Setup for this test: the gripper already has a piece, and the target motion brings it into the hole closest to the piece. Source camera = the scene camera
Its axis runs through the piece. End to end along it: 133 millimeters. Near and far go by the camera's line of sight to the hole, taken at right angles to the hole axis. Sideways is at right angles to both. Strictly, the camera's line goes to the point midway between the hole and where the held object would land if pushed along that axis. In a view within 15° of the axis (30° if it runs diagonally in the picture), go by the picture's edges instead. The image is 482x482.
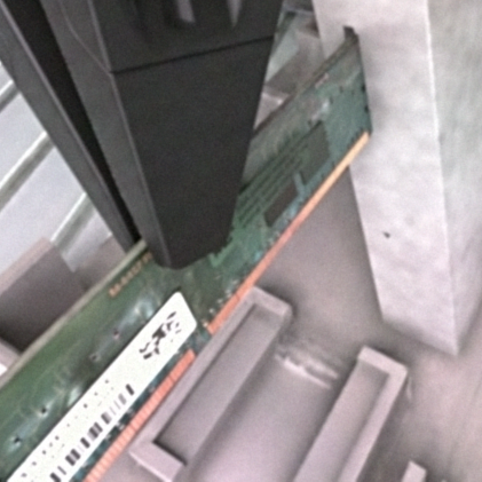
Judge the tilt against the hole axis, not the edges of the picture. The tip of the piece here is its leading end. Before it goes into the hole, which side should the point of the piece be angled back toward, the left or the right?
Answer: It should be angled back toward the left.
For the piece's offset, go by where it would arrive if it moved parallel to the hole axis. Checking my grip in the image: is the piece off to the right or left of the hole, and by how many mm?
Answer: Right, 2 mm
